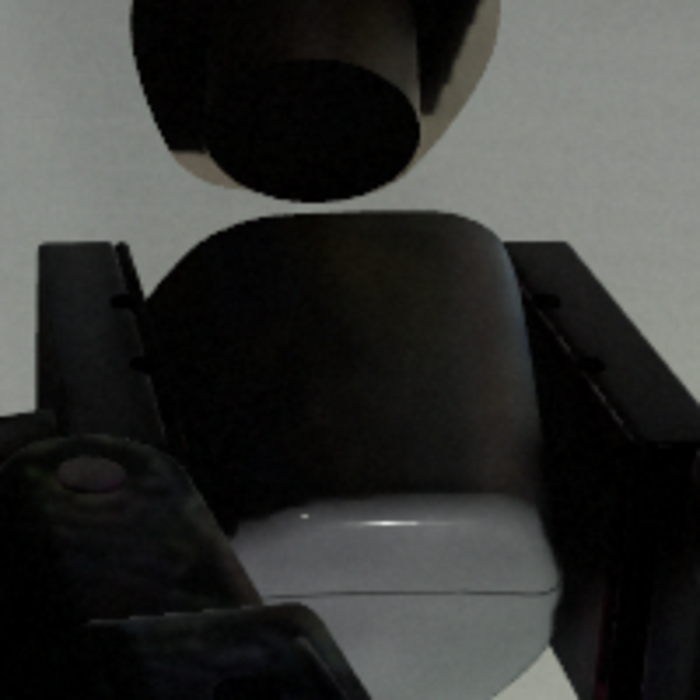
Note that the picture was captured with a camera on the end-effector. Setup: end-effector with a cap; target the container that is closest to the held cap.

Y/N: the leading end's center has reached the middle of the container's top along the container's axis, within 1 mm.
no
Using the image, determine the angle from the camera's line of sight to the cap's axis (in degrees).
62
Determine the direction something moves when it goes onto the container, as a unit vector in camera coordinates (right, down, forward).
[0.12, -0.75, 0.65]
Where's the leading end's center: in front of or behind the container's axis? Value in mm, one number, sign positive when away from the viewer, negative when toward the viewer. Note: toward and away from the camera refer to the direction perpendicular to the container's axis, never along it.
2.7
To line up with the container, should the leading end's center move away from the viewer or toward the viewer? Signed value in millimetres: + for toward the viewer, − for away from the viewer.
2.7
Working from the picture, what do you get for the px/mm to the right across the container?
12.0
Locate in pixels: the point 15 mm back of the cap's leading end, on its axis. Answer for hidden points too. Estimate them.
(338, 548)
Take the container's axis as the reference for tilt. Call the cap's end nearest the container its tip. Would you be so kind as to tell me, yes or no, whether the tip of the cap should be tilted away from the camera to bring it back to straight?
Yes
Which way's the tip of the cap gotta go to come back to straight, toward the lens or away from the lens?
Away
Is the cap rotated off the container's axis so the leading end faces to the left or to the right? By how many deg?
8° left
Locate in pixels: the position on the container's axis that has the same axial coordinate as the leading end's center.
(310, 349)
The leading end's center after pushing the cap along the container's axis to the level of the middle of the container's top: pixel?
(314, 155)
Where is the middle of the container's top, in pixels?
(313, 134)
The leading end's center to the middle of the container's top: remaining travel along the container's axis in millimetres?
22.5 mm
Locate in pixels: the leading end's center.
(312, 369)
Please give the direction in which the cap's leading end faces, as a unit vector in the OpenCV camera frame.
[-0.03, -0.82, 0.57]
